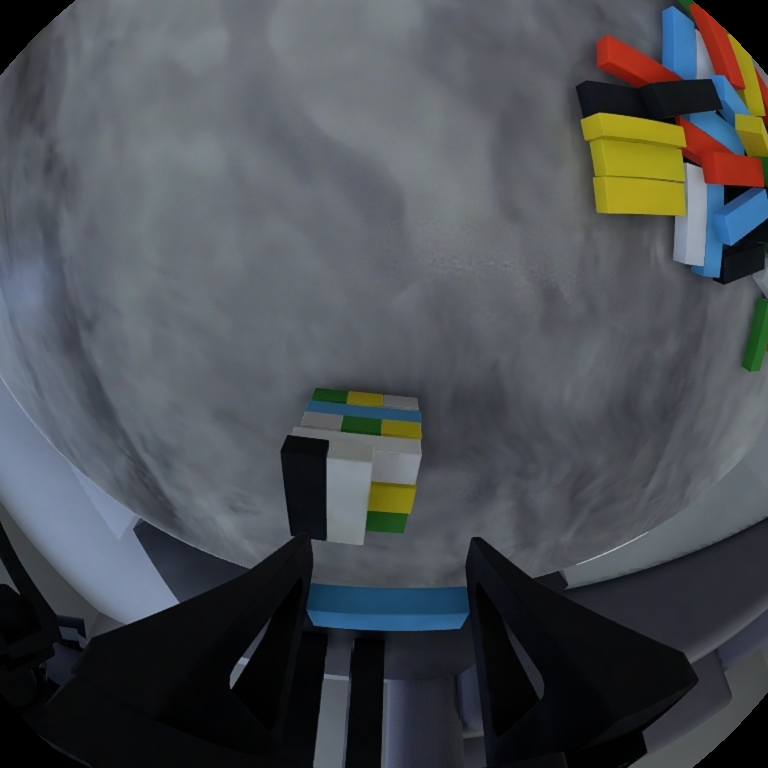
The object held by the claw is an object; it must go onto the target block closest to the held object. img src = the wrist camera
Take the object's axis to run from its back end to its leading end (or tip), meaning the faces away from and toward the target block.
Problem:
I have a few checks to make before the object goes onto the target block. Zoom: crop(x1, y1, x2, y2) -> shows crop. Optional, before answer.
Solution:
crop(270, 390, 540, 660)
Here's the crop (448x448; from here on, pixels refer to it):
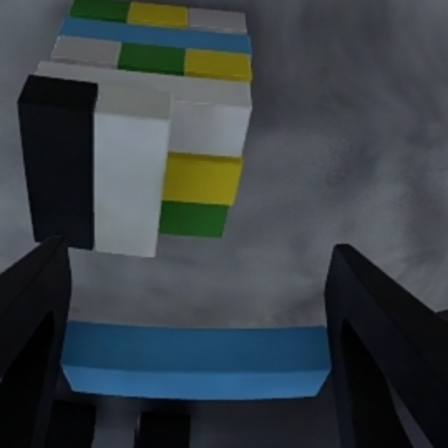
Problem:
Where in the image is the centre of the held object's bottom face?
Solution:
[196, 343]
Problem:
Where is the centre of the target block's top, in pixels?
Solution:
[200, 183]
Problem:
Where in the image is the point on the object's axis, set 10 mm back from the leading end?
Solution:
[195, 386]
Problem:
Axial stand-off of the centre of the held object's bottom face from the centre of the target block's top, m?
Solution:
0.0446 m
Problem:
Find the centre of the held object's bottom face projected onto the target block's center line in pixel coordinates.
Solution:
[198, 339]
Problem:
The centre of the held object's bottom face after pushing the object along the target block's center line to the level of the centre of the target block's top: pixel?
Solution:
[198, 188]
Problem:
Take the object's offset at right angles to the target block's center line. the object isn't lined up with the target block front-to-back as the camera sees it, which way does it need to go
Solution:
forward, toward the camera
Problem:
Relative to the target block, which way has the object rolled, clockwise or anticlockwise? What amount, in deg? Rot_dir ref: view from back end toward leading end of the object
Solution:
4.3° anticlockwise
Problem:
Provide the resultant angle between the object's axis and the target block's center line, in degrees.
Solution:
1.2
